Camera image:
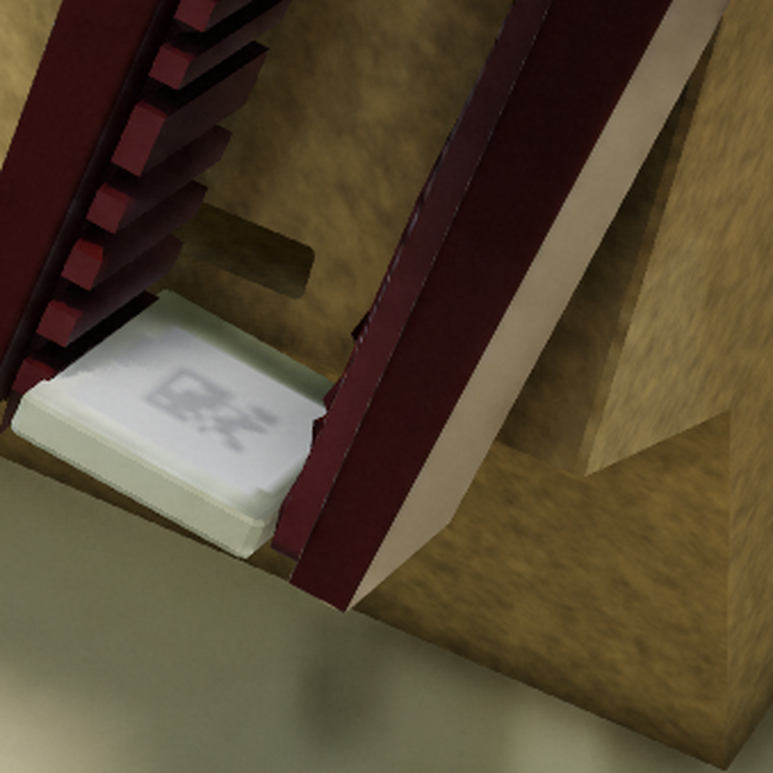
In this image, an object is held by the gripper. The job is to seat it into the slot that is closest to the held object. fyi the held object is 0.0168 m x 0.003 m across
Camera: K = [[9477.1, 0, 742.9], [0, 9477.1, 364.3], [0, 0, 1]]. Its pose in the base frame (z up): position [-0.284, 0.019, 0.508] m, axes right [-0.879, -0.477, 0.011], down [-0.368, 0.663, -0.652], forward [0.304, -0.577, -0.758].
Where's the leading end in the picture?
x=271, y=367
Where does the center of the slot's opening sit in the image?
x=190, y=225
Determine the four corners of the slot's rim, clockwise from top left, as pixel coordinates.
x=80, y=149, x=317, y=249, x=301, y=302, x=65, y=202
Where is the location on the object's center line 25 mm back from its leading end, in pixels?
x=137, y=473
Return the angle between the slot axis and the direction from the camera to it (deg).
28°
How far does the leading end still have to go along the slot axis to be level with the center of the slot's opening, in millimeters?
7.7 mm
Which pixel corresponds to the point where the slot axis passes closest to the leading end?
x=136, y=245
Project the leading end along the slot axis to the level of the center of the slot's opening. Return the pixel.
x=323, y=346
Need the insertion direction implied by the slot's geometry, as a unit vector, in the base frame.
[0.00, -0.82, -0.57]
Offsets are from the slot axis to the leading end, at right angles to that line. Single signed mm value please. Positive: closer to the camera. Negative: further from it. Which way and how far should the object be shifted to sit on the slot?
-5.8
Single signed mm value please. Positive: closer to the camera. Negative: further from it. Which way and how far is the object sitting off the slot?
5.8
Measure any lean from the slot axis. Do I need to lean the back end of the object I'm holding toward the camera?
No.
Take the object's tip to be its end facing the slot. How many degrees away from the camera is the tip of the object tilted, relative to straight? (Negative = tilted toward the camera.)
4°
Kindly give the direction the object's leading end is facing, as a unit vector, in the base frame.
[0.13, -0.84, -0.53]
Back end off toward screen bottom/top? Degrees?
Toward screen bottom, 6°
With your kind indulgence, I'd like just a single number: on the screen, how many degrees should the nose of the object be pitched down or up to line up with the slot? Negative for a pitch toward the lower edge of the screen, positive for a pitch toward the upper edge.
-6°
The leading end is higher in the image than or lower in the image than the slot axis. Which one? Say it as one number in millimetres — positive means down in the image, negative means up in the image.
10.2
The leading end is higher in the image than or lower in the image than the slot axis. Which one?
Lower
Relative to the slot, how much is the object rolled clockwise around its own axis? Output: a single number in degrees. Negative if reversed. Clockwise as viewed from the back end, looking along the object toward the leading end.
9
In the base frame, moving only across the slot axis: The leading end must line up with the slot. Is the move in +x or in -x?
+x
